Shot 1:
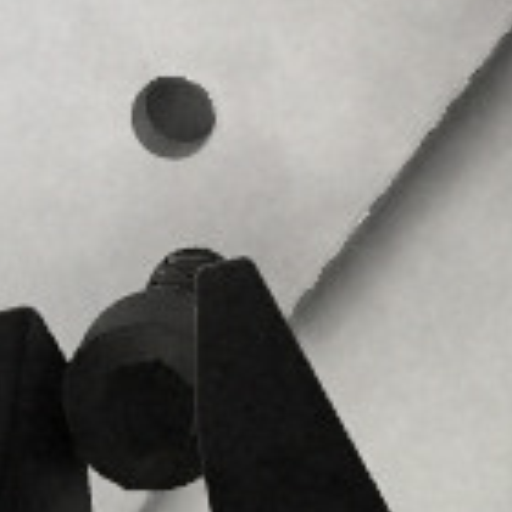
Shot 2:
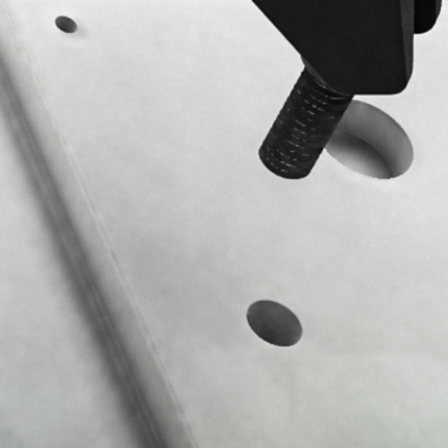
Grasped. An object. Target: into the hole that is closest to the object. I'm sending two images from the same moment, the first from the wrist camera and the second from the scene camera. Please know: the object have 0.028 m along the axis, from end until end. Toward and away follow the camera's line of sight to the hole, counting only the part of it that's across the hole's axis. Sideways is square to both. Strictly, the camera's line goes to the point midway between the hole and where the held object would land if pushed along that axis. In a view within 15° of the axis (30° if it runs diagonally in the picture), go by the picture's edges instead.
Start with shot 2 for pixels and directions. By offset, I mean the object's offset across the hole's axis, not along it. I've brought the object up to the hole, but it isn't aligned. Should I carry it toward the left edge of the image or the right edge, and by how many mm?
The right edge, 10.9 mm

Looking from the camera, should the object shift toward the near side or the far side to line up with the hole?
Far side

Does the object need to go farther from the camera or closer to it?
Farther from the camera, by 4.2 mm.
